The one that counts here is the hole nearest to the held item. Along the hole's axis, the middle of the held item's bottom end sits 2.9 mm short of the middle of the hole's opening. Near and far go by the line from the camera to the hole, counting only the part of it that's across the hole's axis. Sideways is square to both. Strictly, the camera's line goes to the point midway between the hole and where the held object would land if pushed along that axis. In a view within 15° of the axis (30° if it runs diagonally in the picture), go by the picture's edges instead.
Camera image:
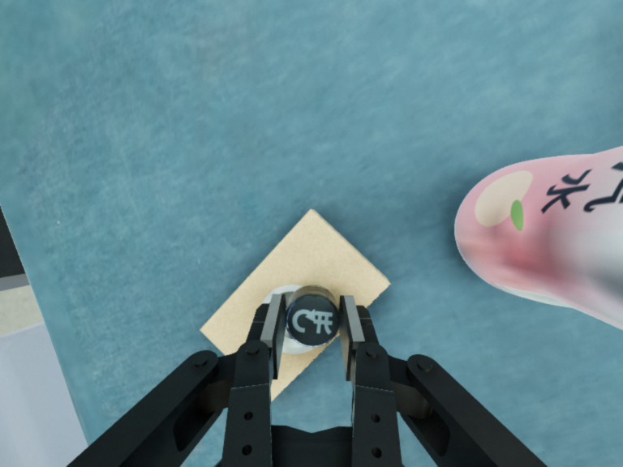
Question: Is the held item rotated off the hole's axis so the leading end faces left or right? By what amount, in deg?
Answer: 6° left
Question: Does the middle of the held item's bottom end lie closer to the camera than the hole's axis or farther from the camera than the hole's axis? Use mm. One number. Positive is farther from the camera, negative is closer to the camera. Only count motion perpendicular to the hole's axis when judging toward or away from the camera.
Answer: -12.2
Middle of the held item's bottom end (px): [312, 309]
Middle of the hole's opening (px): [292, 319]
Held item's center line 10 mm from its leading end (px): [312, 315]
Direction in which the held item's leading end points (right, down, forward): [0.02, -0.06, 1.00]
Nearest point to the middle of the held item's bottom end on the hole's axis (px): [291, 321]
